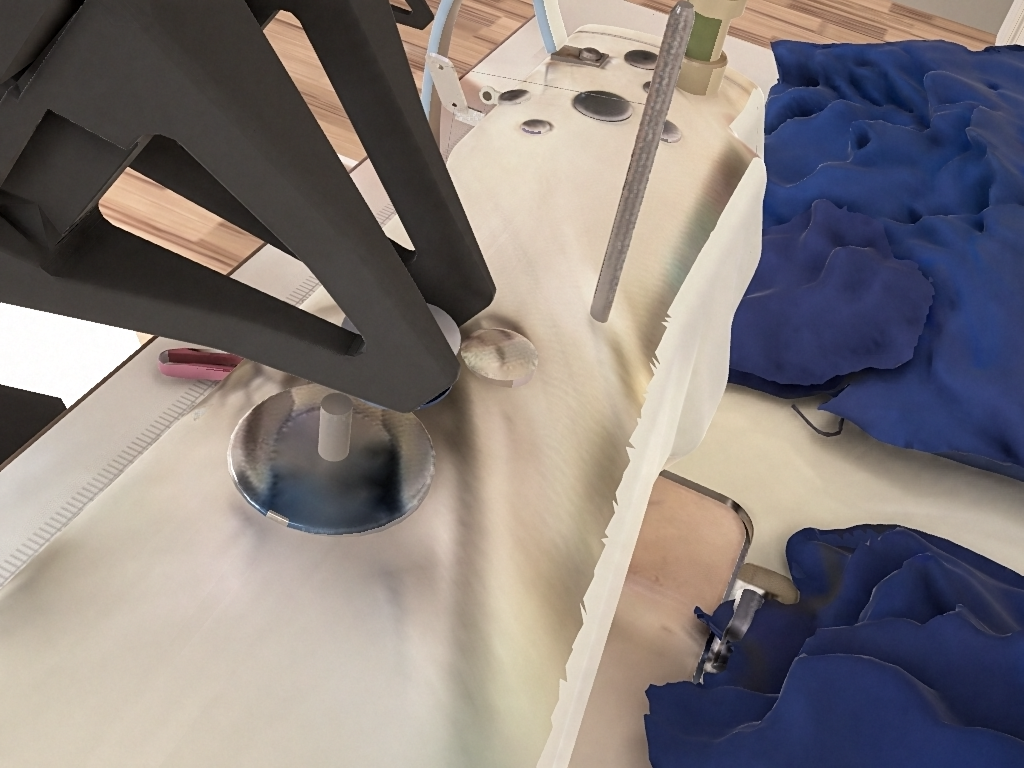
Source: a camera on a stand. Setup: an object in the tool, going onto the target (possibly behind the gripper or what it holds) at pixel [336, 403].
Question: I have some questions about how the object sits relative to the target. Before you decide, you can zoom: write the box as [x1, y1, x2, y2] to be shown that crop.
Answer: [280, 230, 510, 460]
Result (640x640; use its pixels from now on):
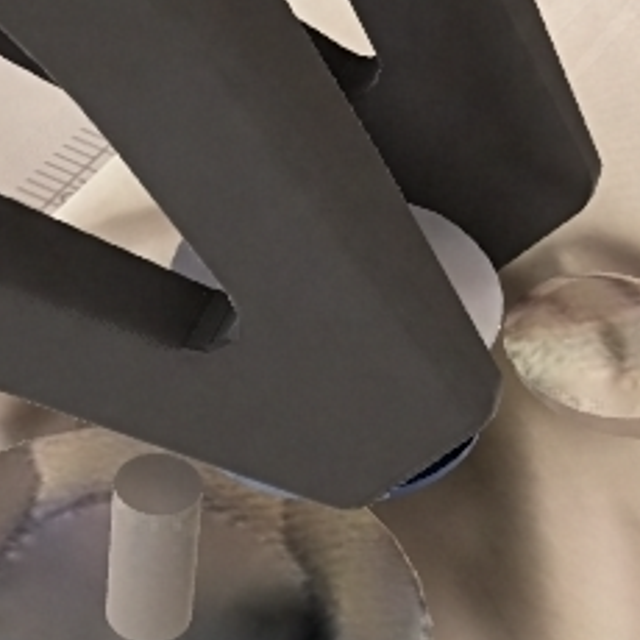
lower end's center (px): (325, 388)
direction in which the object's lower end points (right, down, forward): [-0.16, 0.72, 0.67]
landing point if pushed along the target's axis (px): (321, 426)

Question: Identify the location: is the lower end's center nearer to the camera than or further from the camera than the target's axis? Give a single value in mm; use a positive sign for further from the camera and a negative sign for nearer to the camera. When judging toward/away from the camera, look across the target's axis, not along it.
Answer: +6.7

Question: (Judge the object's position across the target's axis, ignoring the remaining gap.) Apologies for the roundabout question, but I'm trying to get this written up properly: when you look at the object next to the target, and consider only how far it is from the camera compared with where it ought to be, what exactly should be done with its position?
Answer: Move it closer to the camera

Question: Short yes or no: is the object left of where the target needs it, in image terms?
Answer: No

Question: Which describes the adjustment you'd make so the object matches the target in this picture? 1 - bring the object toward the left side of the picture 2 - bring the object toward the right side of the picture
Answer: 1

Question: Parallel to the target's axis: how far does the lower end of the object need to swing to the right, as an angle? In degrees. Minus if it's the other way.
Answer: 0
